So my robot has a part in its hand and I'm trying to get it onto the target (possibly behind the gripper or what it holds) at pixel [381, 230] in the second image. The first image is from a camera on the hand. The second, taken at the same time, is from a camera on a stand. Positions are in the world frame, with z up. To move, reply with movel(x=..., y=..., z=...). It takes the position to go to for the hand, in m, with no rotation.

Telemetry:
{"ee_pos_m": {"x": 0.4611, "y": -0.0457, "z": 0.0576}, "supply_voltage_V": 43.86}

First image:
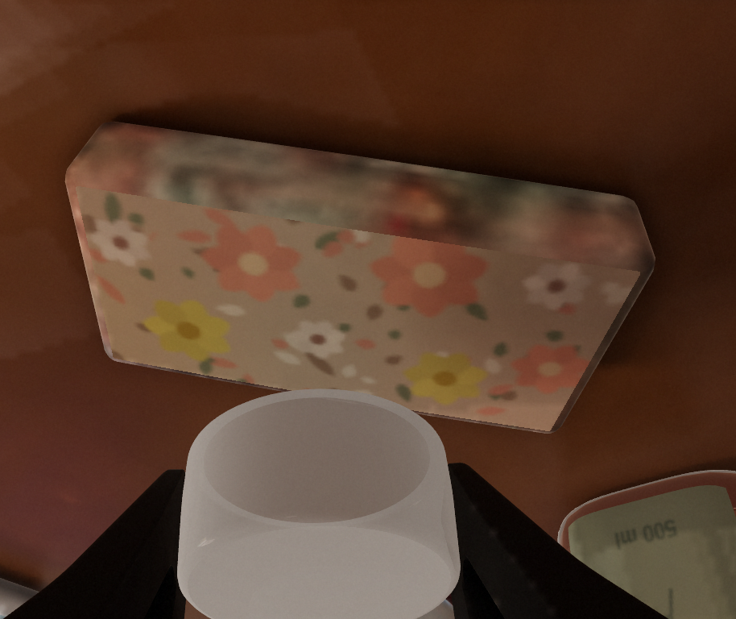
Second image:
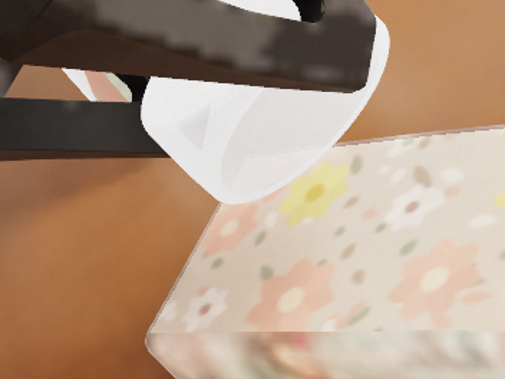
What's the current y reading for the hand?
-0.0457
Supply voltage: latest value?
43.86 V
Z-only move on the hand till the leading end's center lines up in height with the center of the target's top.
movel(x=0.4611, y=-0.0457, z=0.0256)
